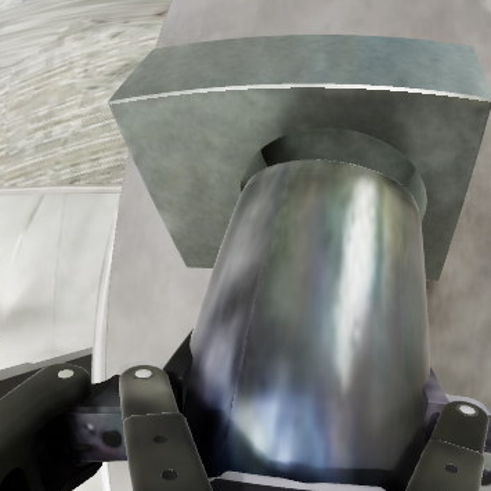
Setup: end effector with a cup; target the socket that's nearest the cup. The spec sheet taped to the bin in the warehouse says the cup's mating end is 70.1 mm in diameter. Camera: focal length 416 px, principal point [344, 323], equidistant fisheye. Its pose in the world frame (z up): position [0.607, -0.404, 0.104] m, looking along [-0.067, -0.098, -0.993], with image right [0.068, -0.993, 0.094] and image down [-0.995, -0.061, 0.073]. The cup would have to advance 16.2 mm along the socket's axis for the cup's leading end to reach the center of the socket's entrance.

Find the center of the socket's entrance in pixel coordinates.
[332, 203]

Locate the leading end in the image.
[330, 204]

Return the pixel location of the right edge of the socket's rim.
[423, 217]

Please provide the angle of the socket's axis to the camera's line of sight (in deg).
46

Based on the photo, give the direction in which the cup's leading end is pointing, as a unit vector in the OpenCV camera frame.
[0.11, -0.98, 0.16]

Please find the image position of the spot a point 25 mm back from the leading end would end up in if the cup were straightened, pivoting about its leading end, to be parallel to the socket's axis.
[323, 262]

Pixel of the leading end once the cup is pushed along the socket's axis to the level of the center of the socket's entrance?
[335, 173]

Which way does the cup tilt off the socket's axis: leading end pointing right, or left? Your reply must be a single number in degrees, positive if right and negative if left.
0

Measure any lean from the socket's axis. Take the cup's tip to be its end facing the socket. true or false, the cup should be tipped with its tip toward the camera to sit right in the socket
false

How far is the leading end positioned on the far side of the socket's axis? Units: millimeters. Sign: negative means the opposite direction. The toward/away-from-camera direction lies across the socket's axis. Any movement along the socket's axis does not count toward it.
-16.3

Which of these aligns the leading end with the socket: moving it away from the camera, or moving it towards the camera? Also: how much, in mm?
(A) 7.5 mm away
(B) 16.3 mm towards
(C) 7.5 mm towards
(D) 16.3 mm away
D

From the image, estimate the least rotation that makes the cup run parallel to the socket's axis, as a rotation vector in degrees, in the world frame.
[1, 19, 0]

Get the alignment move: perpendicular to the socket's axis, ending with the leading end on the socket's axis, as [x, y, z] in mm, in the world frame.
[-8.6, -0.6, -13.9]
